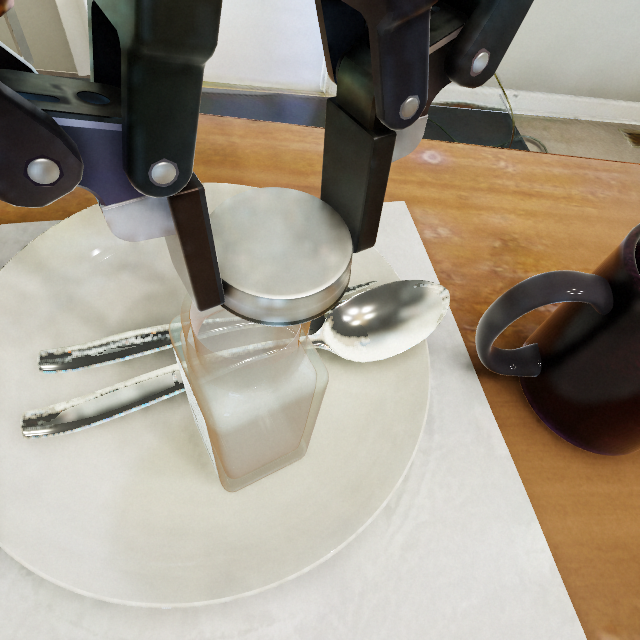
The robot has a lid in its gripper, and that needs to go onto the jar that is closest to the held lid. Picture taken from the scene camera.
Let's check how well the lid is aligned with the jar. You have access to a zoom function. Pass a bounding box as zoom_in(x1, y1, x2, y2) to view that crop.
zoom_in(130, 180, 420, 470)
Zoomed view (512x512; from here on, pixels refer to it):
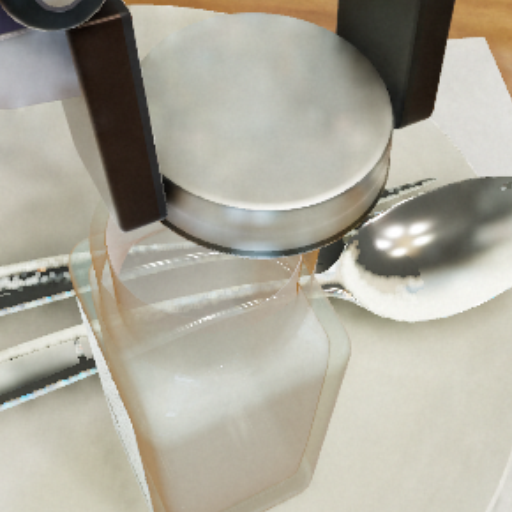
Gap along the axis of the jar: 6 mm
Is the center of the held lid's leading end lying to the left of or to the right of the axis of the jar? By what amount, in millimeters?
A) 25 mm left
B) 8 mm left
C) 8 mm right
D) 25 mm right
C
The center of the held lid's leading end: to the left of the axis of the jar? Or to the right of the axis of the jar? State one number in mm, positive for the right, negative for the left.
8
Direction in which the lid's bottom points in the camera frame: [-0.12, 0.54, 0.83]
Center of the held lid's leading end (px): (259, 149)
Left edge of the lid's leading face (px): (125, 144)
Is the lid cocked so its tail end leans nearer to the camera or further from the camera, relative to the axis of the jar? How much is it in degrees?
0°
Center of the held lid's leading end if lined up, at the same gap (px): (206, 208)
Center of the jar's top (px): (206, 231)
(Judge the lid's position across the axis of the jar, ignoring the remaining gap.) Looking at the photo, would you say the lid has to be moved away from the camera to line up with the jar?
No
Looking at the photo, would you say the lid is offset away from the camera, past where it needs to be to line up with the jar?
Yes
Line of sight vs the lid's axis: 40°
